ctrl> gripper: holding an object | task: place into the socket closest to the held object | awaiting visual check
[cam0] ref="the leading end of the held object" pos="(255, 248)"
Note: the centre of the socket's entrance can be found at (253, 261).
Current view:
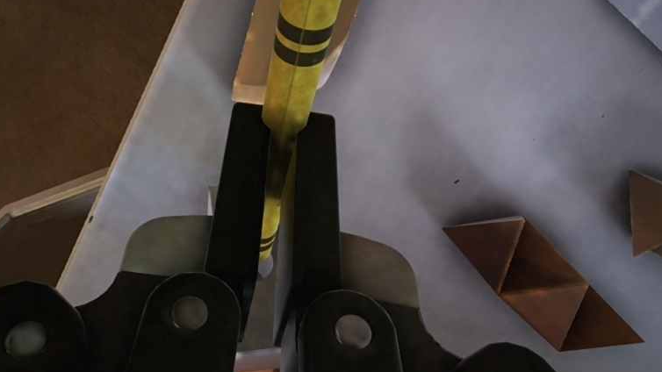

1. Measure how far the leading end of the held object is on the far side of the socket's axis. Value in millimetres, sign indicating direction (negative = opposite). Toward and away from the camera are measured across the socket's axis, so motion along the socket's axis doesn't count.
3
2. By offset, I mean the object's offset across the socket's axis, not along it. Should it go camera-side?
Yes.
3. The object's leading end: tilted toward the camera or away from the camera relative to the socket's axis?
toward
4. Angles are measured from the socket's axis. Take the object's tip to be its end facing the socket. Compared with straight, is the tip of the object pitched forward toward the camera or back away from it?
The tip is pitched forward toward the camera.
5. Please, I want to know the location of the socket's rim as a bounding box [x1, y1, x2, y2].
[232, 242, 273, 280]
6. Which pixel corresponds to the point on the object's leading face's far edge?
(258, 235)
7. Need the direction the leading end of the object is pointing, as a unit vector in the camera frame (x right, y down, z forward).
[-0.11, 0.56, 0.82]
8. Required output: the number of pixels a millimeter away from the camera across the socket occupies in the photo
3.6
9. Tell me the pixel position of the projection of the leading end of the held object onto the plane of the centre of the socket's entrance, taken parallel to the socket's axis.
(254, 250)
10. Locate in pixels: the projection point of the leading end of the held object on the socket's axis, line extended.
(253, 259)
